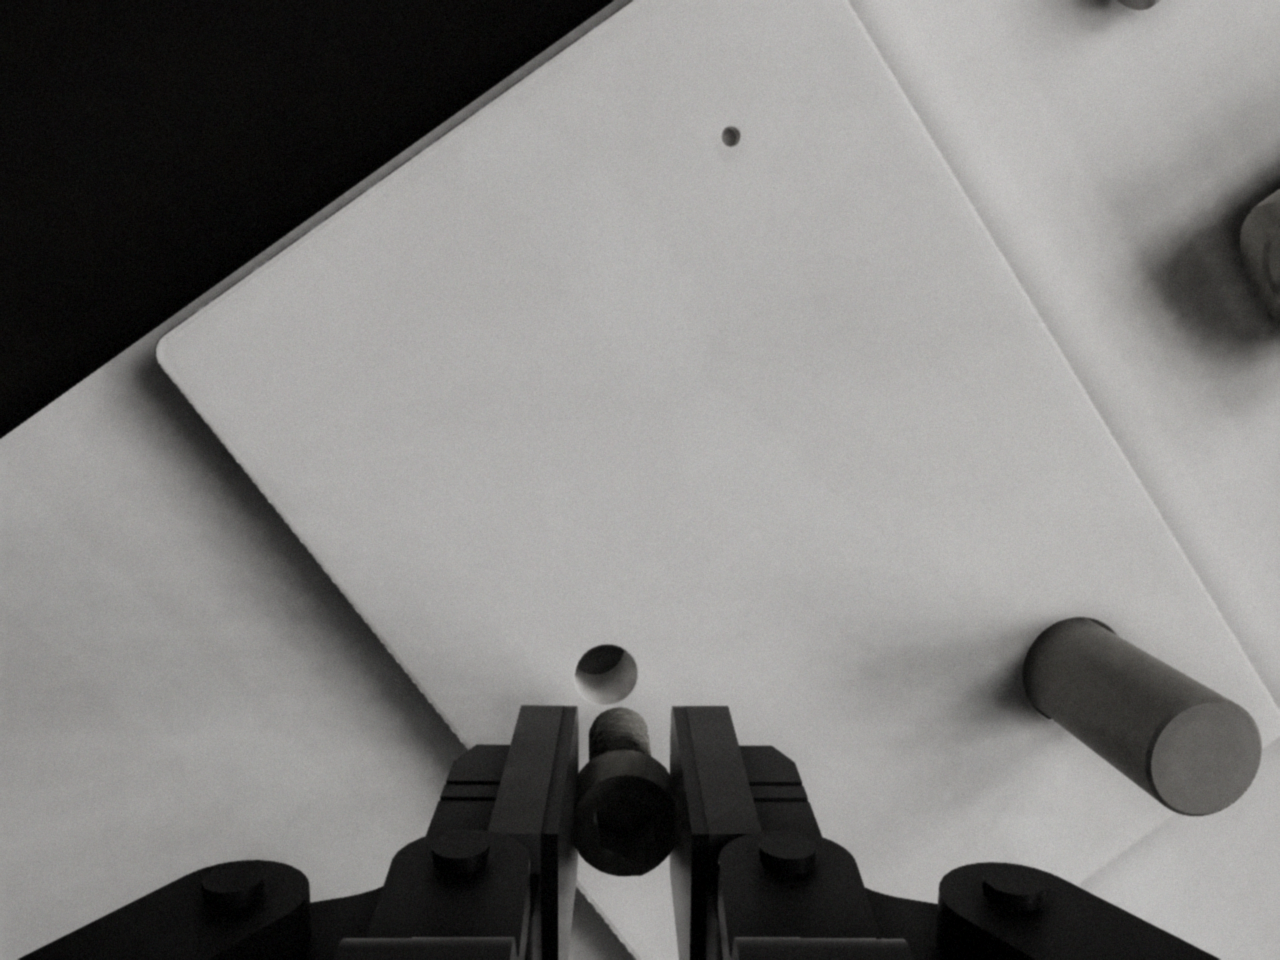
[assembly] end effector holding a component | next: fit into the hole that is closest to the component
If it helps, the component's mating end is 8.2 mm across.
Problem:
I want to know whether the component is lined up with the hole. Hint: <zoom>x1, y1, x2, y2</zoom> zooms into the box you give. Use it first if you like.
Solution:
<zoom>490, 620, 720, 850</zoom>
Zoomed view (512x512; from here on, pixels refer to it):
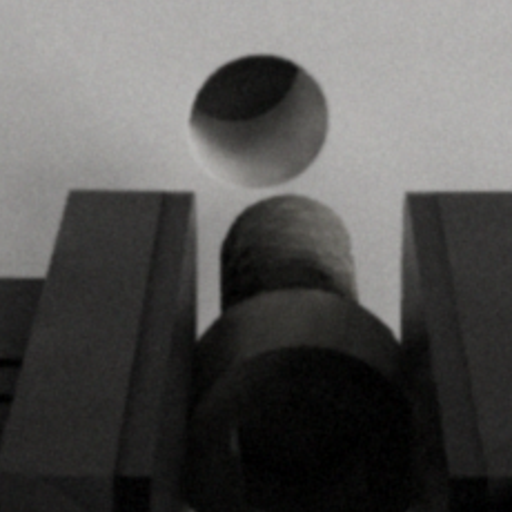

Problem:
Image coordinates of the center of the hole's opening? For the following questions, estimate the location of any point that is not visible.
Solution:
(258, 122)

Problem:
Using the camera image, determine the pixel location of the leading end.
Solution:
(286, 257)

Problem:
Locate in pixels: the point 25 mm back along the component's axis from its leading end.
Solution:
(299, 433)

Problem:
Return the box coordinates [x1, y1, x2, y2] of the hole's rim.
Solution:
[190, 56, 326, 188]

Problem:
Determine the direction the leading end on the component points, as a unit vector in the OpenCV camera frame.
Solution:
[-0.04, -0.18, 0.98]

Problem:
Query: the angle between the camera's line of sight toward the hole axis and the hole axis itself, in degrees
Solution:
19.6°

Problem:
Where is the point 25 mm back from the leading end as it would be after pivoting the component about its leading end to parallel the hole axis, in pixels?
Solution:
(344, 428)

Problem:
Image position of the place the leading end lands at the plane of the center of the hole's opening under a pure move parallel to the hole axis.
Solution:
(263, 188)

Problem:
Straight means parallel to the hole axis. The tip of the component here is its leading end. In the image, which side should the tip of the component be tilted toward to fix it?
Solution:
Left

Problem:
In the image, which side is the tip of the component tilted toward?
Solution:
Right

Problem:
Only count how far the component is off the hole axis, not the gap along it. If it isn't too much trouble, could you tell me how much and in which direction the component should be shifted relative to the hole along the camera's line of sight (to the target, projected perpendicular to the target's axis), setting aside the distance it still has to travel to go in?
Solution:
4.4 mm toward the camera

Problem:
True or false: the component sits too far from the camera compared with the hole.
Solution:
True
